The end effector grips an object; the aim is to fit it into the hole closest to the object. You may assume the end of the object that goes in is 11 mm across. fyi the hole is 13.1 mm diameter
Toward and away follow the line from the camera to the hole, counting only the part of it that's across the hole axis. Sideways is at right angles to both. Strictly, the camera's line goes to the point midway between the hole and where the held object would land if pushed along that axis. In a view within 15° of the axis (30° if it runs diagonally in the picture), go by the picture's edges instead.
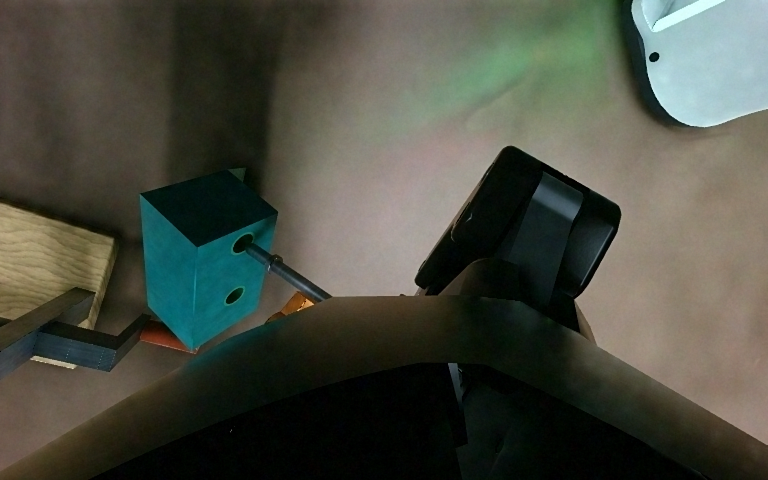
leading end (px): [247, 246]
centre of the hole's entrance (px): [243, 243]
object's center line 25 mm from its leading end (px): [280, 268]
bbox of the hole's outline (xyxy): [233, 234, 252, 253]
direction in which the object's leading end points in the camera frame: [-0.82, -0.48, 0.33]
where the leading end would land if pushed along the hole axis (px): [246, 245]
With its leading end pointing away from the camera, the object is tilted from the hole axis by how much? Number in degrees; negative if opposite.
+5.8
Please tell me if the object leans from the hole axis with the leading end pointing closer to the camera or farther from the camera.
farther
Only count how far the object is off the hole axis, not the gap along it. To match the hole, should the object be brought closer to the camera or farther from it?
Closer
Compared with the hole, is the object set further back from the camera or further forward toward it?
Further back
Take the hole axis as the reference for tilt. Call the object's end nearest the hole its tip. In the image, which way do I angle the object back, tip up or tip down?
Tip up
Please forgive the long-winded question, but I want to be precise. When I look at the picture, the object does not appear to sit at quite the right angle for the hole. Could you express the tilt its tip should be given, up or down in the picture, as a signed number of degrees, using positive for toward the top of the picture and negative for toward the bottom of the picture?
+5.8°
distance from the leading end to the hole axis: 4 mm
